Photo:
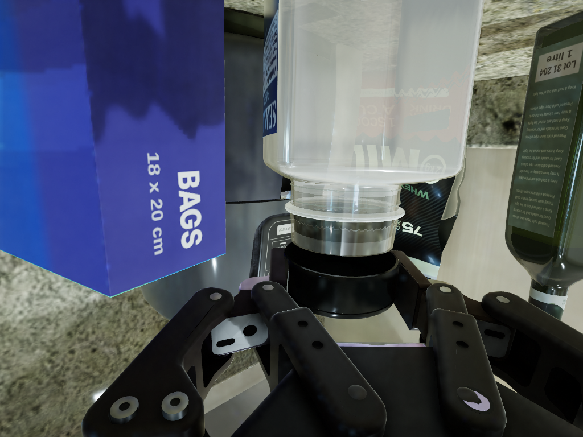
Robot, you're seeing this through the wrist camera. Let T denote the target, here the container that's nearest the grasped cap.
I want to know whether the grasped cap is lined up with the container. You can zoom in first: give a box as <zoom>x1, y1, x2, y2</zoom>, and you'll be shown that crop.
<zoom>210, 160, 420, 370</zoom>
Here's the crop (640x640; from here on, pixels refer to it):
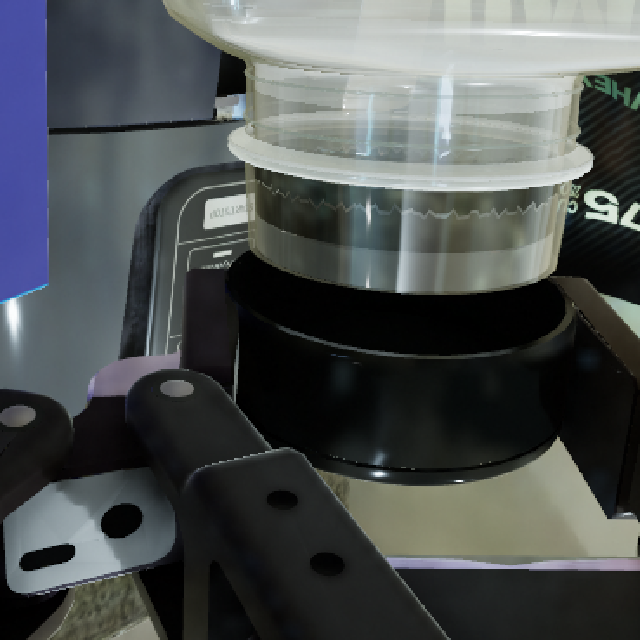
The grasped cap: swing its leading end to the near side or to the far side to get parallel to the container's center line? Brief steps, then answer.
Leading end at (396, 284)
10 mm back along its center line: (391, 342)
If it were straight, that would be at (392, 344)
The difference has a component of 1.3 px to the far side
At about 2.23 px/mm, that's 1.3 / 2.23 = 0.6 mm
Its tail end leans asin(0.6 / 10) = 3° that way, so its leading end points to the near side
So: far side
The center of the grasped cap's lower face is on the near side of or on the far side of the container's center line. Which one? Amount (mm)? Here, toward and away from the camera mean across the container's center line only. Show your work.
Leading end at (396, 284), container at (399, 246)
Gap along the axis ≈ 5.1 mm
Pushed straight on, it lands at (397, 253)
Its miss has a component of 6.6 px to the near side
Scale that way ≈ 1.68 px/mm
Offset = 6.6 / 1.68 = 3.9 mm
So: 3.9 mm to the near side
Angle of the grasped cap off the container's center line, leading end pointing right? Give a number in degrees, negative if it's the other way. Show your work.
Leading end at (396, 284)
10 mm back along its center line: (391, 342)
If it were straight, that would be at (392, 344)
The difference has a component of 1.4 px left
At about 6.34 px/mm, that's 1.4 / 6.34 = 0.2 mm
Its tail end leans asin(0.2 / 10) = 1° that way, so its leading end points right
So: 1
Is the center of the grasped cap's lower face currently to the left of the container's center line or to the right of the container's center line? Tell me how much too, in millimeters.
0.2 mm left
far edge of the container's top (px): (401, 211)
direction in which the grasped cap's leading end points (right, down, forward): [0.04, -0.96, -0.26]
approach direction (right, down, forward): [0.03, -0.98, -0.20]
